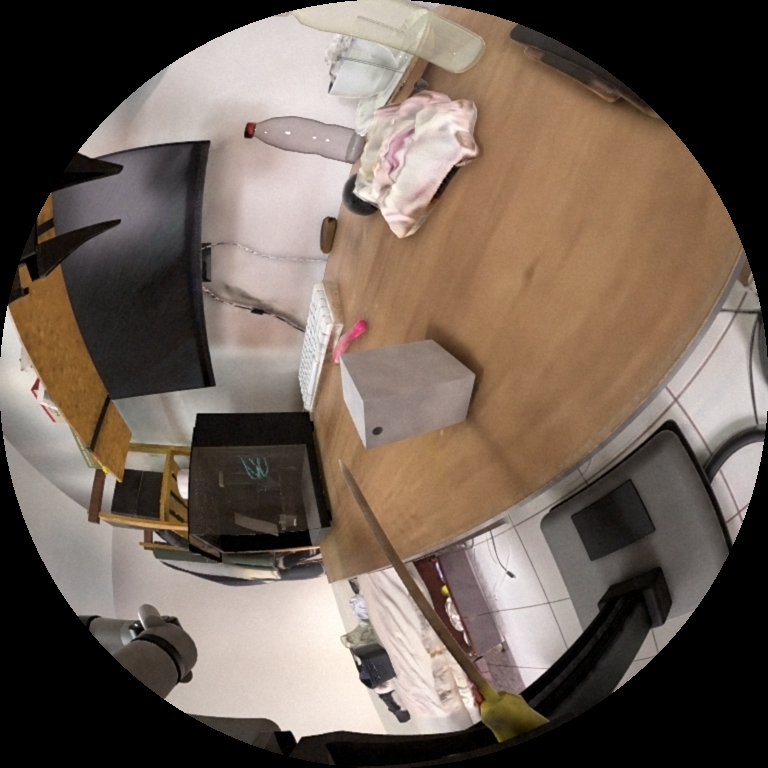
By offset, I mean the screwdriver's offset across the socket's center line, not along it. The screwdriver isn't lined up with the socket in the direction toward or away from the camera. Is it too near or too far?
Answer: Too far
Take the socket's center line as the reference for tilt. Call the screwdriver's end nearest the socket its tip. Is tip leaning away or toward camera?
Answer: toward
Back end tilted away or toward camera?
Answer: away
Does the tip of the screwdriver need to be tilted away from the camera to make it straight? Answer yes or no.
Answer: yes
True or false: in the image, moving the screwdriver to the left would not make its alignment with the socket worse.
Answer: False
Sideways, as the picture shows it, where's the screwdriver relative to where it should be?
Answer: Too far left
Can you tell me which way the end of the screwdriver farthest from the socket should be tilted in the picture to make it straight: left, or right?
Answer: Left
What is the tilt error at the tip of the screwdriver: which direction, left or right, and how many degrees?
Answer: Left, 5.9°
